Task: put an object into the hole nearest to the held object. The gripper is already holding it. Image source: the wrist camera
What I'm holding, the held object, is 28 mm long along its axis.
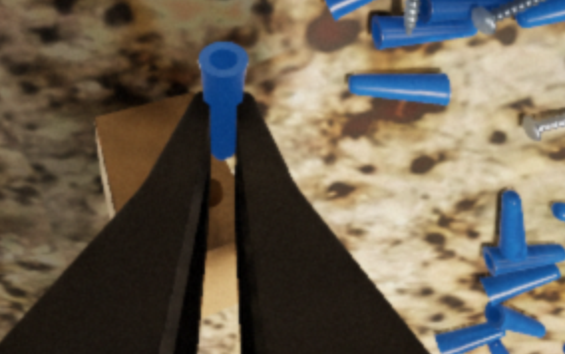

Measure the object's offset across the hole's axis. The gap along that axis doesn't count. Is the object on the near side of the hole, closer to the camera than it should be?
Yes
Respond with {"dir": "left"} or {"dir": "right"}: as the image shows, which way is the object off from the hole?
{"dir": "right"}
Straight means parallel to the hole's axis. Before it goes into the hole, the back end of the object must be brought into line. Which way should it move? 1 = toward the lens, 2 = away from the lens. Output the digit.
2
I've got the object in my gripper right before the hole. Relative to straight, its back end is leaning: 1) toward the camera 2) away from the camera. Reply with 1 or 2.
1
